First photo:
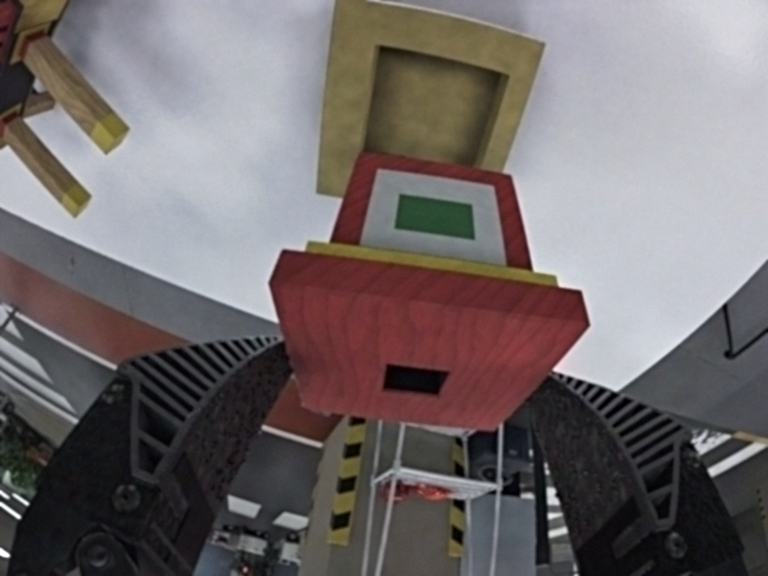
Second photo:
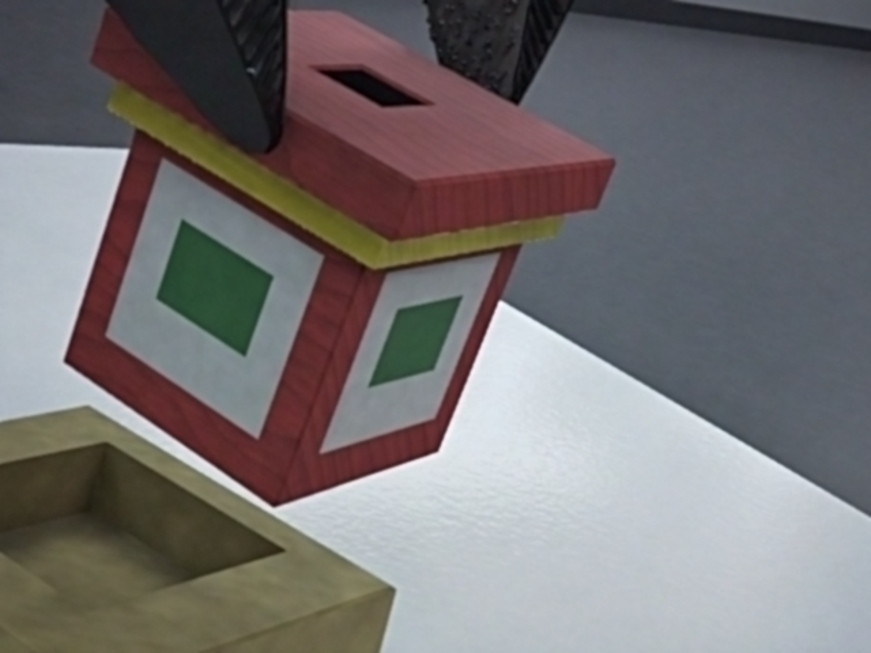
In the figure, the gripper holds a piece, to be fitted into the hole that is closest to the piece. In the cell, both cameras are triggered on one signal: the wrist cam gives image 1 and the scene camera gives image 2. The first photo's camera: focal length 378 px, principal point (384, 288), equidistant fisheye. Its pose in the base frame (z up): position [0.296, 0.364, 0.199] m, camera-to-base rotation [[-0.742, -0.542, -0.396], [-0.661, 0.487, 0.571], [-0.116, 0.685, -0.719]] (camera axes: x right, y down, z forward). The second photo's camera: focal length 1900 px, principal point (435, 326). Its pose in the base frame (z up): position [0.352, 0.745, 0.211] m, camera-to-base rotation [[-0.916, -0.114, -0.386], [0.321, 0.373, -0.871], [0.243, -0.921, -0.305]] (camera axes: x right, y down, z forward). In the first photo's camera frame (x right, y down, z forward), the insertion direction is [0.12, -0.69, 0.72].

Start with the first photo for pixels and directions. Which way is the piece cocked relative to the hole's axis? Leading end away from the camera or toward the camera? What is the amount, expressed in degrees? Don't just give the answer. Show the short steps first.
Leading end at (425, 220)
50 mm back along its center line: (418, 328)
If it were straight, that would be at (419, 315)
The difference has a component of 13.2 px away from the camera
At about 2.26 px/mm, that's 13.2 / 2.26 = 5.8 mm
Its tail end leans asin(5.8 / 50) = 7° that way, so its leading end points toward the camera
Answer: toward, 7 deg
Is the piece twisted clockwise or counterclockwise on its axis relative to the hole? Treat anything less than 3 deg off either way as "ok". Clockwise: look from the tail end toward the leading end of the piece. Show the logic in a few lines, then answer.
Across its leading end, its midline runs from (356, 211) to (493, 230)
Matched to the hole, that would run from (356, 207) to (491, 234)
So it's rolled about 4° counterclockwise
Answer: counterclockwise
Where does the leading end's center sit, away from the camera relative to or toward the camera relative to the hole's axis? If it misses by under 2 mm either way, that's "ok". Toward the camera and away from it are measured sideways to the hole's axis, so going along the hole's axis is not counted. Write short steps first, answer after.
The first photo: leading end at (425, 220), hole at (429, 118)
The second photo: leading end at (255, 409), hole at (98, 518)
Let g be the gap along the axis, d the offset away from the first photo's camera, and s the offset to the right in the first photo
s ≈ 0.2 mm
In the first photo it looks 39.1 mm out along the axis: 0.3 g + 0.95 d = 39.1
In the second photo it looks 25.9 mm out along the axis: 0.9 g - 0.23 d + 0.37 s = 25.9
Solving: g = 36.3 mm, d = 29.7 mm
Answer: away
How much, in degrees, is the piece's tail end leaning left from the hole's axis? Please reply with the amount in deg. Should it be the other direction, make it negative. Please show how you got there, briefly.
Leading end at (425, 220)
50 mm back along its center line: (418, 328)
If it were straight, that would be at (419, 315)
The difference has a component of 0.4 px left
At about 3.41 px/mm, that's 0.4 / 3.41 = 0.1 mm
Its tail end leans asin(0.1 / 50) = 0° that way
Answer: 0
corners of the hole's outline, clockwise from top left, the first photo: (375, 44), (510, 74), (474, 187), (357, 162)
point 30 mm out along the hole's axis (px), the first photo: (428, 143)
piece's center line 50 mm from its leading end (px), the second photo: (339, 175)
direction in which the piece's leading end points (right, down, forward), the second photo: [-0.34, 0.87, 0.35]
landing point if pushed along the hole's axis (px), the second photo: (216, 575)
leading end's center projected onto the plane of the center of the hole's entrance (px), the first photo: (427, 178)
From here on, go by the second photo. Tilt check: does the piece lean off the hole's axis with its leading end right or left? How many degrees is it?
left, 6 deg
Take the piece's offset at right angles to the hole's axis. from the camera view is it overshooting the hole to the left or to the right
to the right
